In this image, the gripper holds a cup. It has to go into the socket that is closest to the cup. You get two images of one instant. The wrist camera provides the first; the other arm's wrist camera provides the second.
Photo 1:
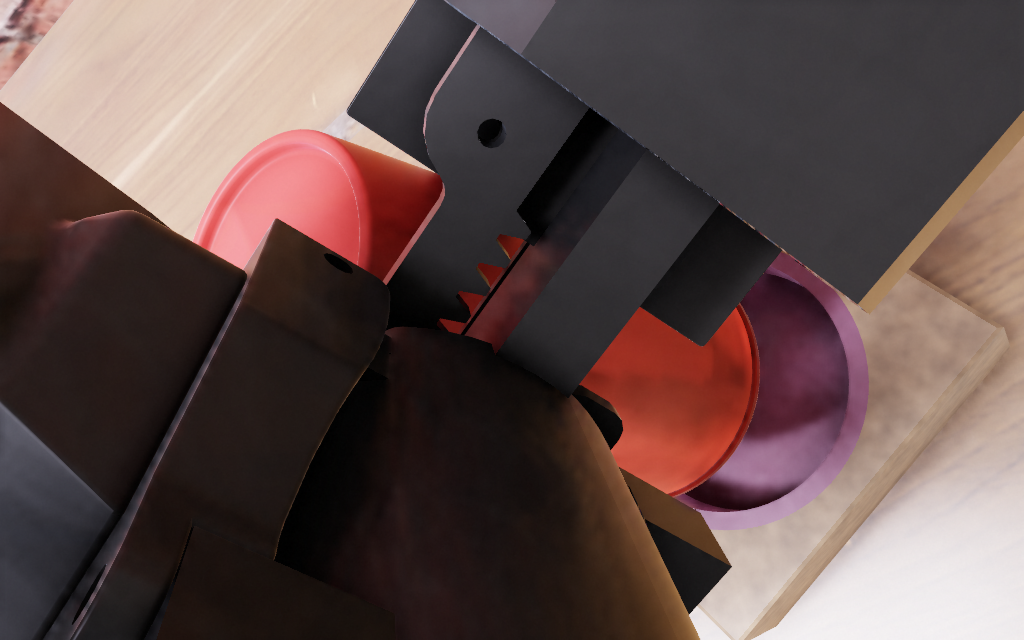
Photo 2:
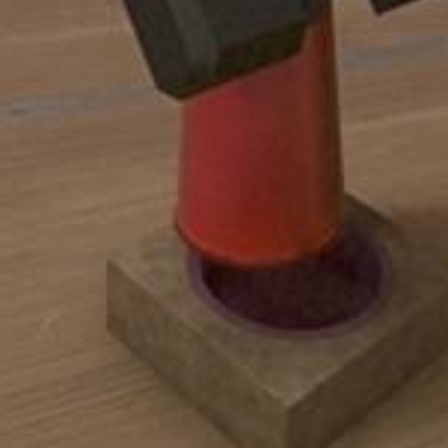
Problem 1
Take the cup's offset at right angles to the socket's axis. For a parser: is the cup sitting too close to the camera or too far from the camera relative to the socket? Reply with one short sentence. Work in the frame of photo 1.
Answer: It is too far from the camera.
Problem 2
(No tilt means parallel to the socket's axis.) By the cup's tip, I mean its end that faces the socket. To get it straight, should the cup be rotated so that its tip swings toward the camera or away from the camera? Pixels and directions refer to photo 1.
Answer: Away from the camera
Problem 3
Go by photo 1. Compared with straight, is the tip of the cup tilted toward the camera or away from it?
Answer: The tip is tilted 4.6° toward the camera.
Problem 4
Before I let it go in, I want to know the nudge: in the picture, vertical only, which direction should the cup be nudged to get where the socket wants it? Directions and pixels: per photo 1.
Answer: Up
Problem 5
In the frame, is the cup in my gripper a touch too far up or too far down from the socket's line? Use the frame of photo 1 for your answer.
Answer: down
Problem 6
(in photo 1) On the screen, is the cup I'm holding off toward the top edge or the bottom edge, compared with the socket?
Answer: bottom
